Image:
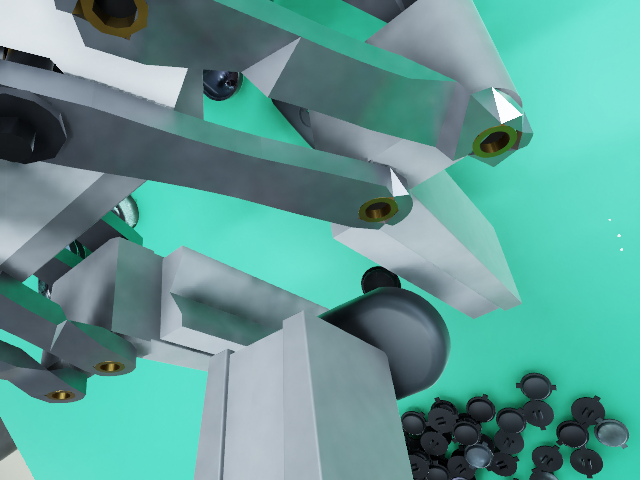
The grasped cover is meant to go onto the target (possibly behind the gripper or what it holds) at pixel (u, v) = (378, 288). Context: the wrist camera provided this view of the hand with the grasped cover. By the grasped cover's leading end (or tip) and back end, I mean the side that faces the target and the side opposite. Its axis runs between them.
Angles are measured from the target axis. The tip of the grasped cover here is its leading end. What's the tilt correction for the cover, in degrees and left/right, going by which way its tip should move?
2° left

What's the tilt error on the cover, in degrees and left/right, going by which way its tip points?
2° right

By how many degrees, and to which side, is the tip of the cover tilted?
2° to the right

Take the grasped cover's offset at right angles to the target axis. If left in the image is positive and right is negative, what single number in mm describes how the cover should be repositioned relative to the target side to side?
+6 mm

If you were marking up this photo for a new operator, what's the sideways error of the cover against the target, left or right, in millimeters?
Right, 6 mm

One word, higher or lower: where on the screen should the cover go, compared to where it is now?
lower

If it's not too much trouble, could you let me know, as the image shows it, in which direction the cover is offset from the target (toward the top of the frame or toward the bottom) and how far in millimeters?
Toward the top of the frame, 2 mm
